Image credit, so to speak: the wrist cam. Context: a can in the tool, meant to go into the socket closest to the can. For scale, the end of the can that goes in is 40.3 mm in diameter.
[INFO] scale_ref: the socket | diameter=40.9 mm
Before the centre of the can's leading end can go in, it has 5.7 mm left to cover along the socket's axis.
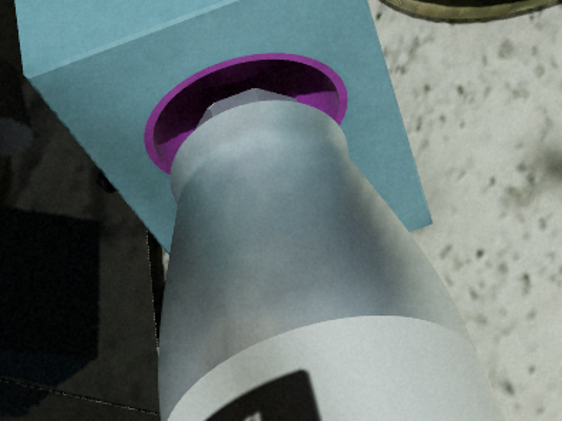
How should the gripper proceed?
Swing the can's rear end 10 deg away from the viewer, pivoting on its leading end. Move the can 4.2 mm away from the viewer. Then push it straight in.
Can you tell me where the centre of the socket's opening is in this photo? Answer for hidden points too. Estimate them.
(247, 123)
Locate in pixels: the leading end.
(250, 133)
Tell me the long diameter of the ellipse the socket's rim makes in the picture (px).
191 px
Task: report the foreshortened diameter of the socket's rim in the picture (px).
112 px
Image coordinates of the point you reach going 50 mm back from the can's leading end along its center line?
(303, 331)
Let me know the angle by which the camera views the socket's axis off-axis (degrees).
54 deg
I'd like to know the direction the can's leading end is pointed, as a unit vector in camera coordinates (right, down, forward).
[-0.22, -0.64, 0.74]
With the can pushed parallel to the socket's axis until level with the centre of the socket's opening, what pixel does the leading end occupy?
(244, 112)
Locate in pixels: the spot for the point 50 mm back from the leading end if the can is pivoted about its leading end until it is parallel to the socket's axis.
(313, 354)
